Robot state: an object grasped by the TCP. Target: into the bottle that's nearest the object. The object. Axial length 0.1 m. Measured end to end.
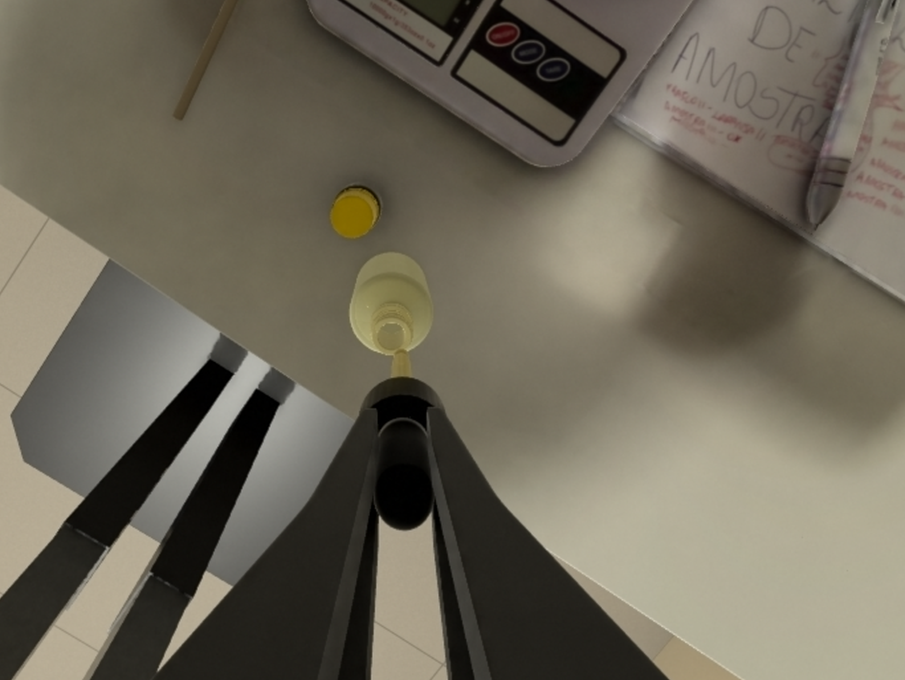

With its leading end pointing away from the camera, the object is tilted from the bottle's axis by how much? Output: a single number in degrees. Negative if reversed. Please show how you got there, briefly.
Leading end at (401, 354)
50 mm back along its center line: (402, 403)
If it were straight, that would be at (404, 429)
The difference has a component of 24.4 px towards the camera
At about 3.27 px/mm, that's 24.4 / 3.27 = 7.5 mm
Its back end leans asin(7.5 / 50) = 9° that way, so its leading end points away from the camera
Answer: 9
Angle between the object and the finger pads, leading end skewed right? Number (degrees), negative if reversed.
0
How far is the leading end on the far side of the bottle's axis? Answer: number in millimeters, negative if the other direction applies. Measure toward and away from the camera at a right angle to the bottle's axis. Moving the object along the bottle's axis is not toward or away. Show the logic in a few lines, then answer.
Leading end at (401, 354), bottle at (391, 336)
Gap along the axis ≈ 7.7 mm
Pushed straight in, it lands at (400, 346)
Its miss has a component of 9.9 px away from the camera
Scale that way ≈ 2.33 px/mm
Offset = 9.9 / 2.33 = 4.2 mm
Answer: 4.2
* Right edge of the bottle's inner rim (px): (405, 336)
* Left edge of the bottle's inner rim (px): (377, 336)
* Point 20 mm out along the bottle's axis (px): (391, 357)
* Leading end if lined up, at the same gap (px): (391, 344)
